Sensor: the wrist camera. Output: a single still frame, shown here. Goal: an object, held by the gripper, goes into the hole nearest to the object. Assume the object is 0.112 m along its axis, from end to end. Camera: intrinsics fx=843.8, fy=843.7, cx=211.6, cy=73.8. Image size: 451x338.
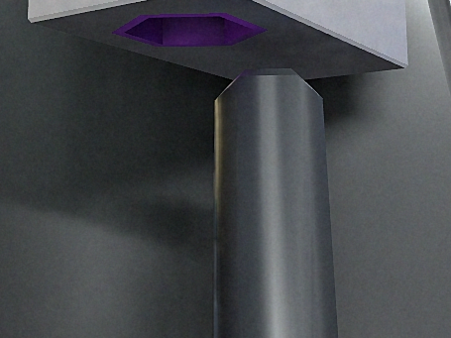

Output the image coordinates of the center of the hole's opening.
(189, 31)

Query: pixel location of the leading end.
(268, 89)

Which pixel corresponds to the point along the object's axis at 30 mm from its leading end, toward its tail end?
(272, 272)

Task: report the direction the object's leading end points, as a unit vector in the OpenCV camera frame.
[0.01, -0.85, 0.53]

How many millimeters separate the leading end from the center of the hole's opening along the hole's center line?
7.8 mm

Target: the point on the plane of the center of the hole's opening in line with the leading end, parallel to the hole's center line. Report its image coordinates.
(267, 41)

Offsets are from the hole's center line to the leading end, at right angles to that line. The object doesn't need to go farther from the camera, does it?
No, it doesn't.

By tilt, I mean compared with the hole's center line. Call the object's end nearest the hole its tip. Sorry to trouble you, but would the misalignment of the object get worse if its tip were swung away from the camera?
Yes

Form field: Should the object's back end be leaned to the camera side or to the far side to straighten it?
The back end should be leaned 21° to the far side.
